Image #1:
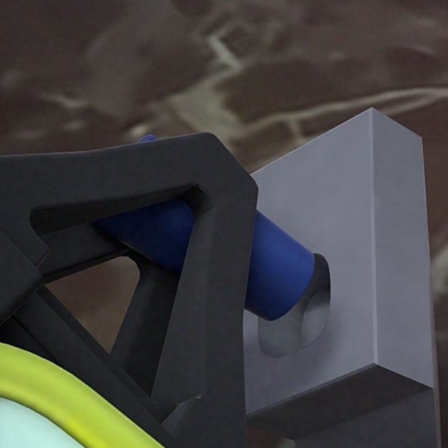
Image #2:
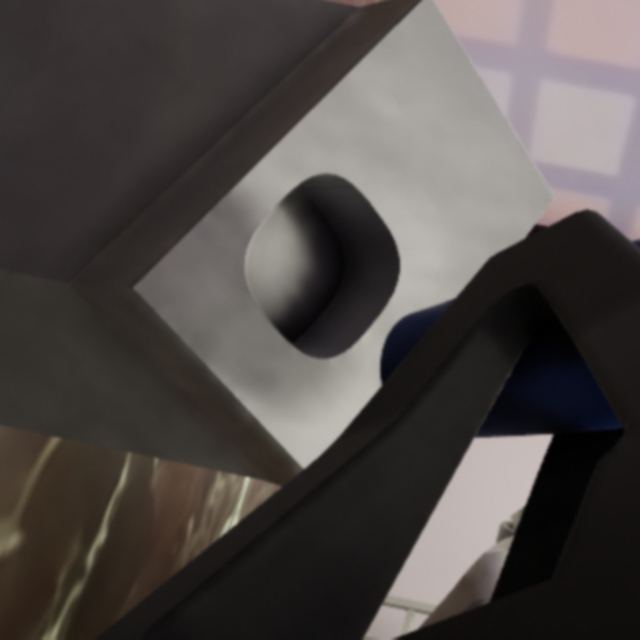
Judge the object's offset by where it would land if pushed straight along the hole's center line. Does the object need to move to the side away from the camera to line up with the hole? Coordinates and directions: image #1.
Yes
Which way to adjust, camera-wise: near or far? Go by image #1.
Far.
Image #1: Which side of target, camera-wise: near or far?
Near.
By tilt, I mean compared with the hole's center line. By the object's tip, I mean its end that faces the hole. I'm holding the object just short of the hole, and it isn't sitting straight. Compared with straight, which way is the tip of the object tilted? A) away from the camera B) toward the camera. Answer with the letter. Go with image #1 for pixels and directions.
B
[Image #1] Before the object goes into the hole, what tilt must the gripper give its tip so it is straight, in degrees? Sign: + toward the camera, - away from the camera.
-12.3°
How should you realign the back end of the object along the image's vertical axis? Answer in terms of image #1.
Tilt it down
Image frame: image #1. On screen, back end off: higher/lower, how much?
Higher, 7.5°
